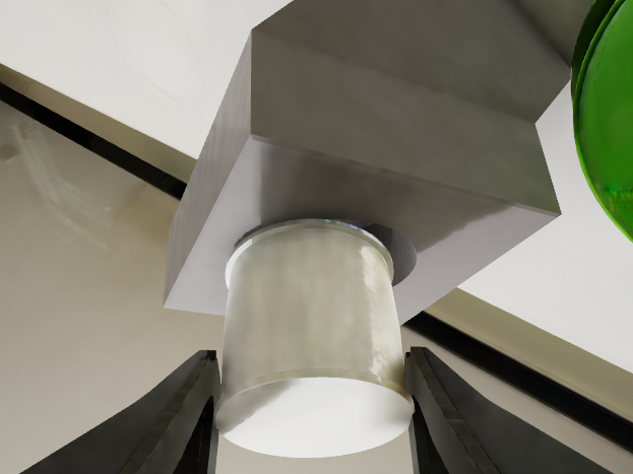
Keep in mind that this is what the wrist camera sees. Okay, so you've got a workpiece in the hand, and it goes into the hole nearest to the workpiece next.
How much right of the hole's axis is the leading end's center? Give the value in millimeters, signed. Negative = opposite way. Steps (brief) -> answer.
Leading end at (309, 274), hole at (328, 267)
Gap along the axis ≈ 4.4 mm
Pushed straight in, it lands at (309, 261)
Its miss has a component of 19.5 px left
Scale that way ≈ 3.34 px/mm
Offset = 19.5 / 3.34 = 5.8 mm
Answer: -5.8
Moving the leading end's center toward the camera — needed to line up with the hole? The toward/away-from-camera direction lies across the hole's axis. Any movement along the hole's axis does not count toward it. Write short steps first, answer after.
Leading end at (309, 274), hole at (328, 267)
Gap along the axis ≈ 4.4 mm
Pushed straight in, it lands at (309, 261)
Its miss has a component of 6.9 px toward the camera
Scale that way ≈ 1.59 px/mm
Offset = 6.9 / 1.59 = 4.3 mm
Answer: No
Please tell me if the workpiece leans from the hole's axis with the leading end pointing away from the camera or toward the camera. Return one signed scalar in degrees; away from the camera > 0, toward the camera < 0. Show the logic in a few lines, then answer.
If it were straight, the workpiece would be seen about 63° from end-on
It's seen about 53° from end-on
Its rear end leans 63 - 53 = 10° toward the camera, so its leading end points away from the camera
Answer: +10
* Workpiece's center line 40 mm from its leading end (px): (313, 401)
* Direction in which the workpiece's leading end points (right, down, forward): [-0.03, -0.79, 0.62]
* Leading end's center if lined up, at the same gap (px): (329, 280)
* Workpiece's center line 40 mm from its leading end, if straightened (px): (315, 411)
